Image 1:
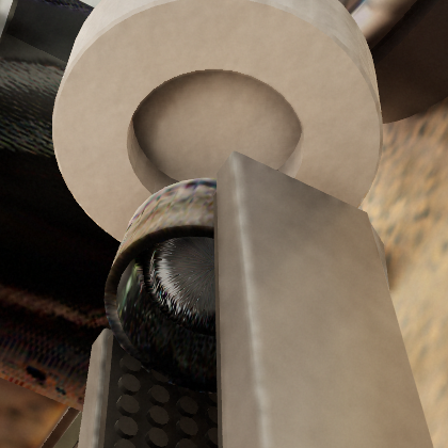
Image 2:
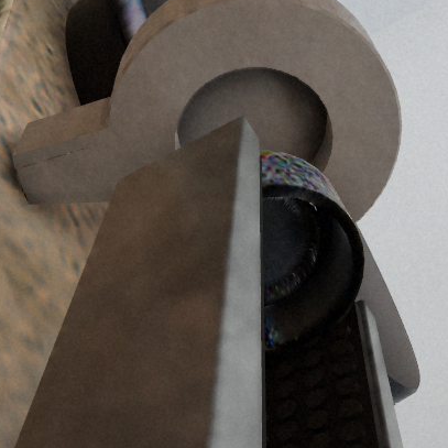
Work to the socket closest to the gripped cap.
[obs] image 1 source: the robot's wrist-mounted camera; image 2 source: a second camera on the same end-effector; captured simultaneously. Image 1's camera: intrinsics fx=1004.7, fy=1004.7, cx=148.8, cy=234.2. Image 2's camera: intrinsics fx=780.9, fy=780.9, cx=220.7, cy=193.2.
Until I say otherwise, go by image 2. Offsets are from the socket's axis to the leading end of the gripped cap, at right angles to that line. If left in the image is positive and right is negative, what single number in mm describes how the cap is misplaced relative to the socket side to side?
+2 mm
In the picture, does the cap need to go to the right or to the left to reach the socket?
It needs to go to the right.
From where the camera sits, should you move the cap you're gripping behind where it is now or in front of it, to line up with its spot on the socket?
In front
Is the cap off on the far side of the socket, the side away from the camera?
Yes
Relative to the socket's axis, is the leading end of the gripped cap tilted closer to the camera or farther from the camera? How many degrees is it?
Farther, 2.9°
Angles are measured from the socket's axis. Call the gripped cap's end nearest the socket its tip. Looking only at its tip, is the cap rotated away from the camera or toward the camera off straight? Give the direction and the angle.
Away from the camera, 2.9°
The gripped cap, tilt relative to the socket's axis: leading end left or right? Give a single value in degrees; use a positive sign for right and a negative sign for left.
-7.0
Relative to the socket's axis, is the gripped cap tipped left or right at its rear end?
Right
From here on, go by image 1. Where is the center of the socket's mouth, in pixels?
(214, 147)
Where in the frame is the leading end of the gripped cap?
(219, 257)
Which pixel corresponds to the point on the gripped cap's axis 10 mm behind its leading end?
(208, 297)
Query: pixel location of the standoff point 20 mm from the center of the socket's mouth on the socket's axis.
(207, 217)
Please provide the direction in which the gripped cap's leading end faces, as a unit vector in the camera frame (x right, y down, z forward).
[0.22, -0.56, 0.80]
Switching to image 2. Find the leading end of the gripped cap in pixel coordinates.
(254, 231)
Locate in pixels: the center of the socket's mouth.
(253, 143)
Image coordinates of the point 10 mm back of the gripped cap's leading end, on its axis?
(265, 263)
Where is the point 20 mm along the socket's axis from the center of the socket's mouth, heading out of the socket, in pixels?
(260, 194)
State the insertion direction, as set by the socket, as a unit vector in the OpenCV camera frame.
[-0.02, -0.50, 0.87]
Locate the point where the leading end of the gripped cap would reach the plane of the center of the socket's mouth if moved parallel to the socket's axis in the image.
(245, 151)
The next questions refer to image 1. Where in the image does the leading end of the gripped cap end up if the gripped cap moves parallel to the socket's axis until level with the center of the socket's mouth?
(227, 150)
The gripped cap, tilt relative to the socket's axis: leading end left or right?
Right
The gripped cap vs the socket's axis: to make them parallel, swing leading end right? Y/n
No
